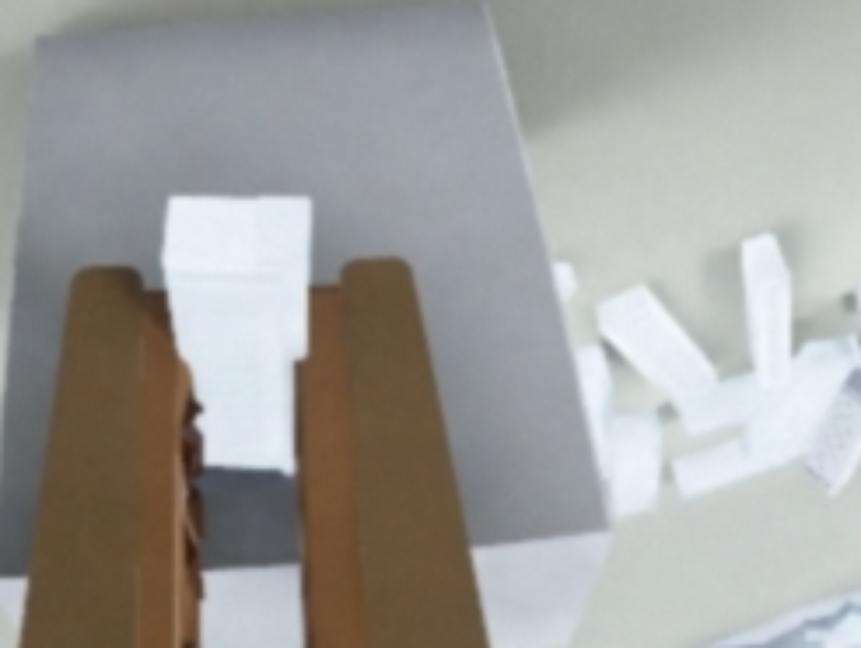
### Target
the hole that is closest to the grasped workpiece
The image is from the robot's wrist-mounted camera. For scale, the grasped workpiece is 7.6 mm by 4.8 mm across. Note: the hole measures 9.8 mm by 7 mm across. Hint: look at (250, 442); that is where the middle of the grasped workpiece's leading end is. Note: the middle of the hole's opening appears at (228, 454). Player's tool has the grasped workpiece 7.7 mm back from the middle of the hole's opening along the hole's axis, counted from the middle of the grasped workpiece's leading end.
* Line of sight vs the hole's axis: 28°
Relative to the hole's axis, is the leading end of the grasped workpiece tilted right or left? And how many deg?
1° left
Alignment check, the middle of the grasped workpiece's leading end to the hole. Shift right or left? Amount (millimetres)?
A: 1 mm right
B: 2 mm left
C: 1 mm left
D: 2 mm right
B
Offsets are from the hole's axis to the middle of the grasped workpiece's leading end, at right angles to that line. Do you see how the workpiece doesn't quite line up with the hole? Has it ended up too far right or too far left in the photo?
It's ended up too far right.
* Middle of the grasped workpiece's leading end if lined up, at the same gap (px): (220, 406)
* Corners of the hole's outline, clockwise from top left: (165, 420), (287, 412), (293, 489), (166, 497)
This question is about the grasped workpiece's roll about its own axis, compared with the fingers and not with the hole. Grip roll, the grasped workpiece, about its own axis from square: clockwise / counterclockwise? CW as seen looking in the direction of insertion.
Clockwise
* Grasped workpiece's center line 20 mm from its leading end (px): (243, 325)
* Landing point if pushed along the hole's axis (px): (256, 489)
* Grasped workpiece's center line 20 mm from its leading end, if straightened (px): (231, 285)
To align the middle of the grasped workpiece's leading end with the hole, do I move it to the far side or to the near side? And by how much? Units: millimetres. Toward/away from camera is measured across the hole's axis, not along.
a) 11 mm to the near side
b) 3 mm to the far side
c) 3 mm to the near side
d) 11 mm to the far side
b
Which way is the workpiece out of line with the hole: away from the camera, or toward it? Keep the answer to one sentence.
It is out of line toward the camera.
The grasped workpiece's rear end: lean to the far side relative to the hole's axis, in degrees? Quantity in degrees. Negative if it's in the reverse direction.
-8
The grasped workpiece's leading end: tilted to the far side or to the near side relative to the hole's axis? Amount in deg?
8° to the far side
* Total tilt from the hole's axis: 8°
